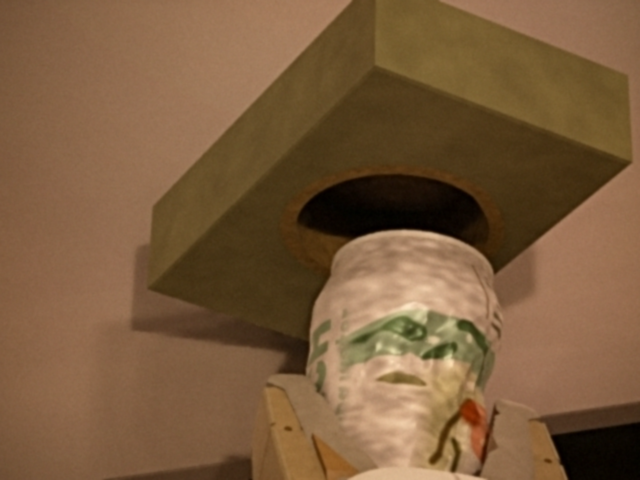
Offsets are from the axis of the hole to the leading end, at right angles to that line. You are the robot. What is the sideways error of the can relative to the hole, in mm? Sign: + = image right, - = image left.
+6 mm

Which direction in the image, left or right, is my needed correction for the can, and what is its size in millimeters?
Left, 6 mm

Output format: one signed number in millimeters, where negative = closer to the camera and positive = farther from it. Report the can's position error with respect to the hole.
9

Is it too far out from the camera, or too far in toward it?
Too far out from the camera, 9 mm.

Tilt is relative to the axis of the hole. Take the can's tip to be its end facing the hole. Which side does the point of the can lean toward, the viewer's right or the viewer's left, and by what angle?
The viewer's right, 4°

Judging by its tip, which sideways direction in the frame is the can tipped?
Right

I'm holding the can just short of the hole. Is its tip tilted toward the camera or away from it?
Toward the camera.

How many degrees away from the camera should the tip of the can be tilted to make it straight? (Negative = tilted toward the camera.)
3°
